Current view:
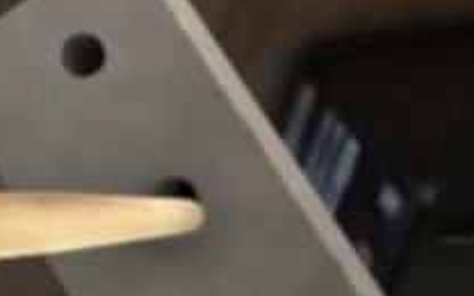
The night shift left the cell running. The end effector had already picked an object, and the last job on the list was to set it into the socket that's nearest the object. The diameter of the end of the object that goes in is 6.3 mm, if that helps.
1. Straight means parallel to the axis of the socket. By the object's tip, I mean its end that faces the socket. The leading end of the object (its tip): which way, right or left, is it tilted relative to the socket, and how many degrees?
Right, 7.5°

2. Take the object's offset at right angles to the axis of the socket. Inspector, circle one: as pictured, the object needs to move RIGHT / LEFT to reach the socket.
Left

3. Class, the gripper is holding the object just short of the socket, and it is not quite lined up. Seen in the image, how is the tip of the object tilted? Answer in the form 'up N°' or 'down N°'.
down 1.7°

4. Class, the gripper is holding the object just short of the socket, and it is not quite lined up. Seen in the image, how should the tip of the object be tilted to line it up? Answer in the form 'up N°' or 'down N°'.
up 1.7°

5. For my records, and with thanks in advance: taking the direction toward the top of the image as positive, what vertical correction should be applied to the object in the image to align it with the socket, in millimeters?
+2.3 mm
